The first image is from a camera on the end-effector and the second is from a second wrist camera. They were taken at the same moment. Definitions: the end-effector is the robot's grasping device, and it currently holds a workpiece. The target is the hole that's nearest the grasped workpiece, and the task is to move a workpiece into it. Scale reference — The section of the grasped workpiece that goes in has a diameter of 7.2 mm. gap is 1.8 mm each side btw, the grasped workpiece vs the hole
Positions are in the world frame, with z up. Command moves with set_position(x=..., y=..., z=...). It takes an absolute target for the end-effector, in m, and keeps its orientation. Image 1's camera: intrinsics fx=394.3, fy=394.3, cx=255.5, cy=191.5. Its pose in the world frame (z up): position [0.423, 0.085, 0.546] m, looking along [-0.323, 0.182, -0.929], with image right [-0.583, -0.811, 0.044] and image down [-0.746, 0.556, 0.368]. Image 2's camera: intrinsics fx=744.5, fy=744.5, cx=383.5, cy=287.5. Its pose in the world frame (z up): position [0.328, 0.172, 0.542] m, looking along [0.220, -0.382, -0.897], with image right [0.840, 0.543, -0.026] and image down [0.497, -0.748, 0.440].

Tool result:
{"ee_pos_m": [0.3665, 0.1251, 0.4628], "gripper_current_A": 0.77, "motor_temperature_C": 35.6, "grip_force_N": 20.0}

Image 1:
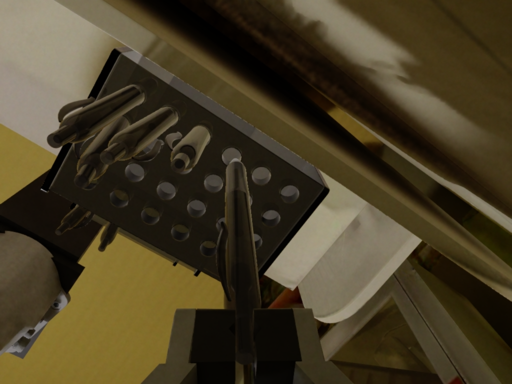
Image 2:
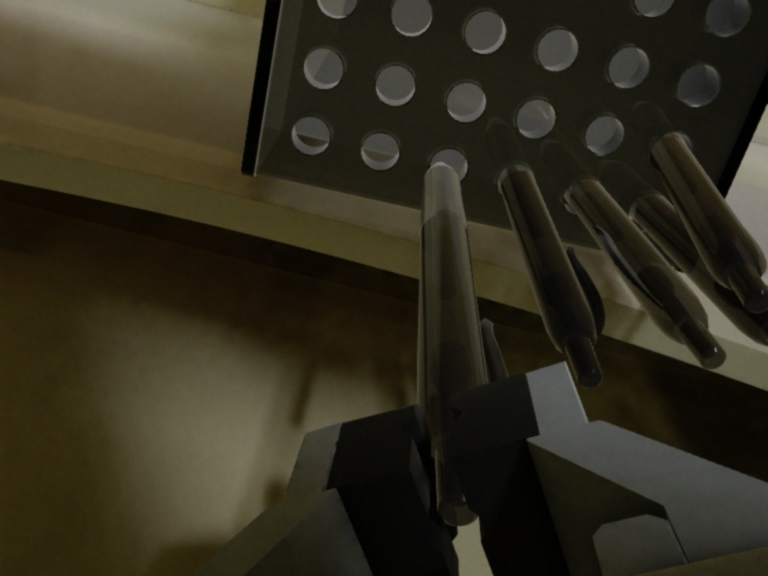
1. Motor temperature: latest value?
35.6 C
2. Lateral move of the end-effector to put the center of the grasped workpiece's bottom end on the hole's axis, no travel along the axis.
set_position(x=0.3691, y=0.1259, z=0.4628)
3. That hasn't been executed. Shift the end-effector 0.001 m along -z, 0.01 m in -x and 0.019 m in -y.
set_position(x=0.3565, y=0.1061, z=0.4618)
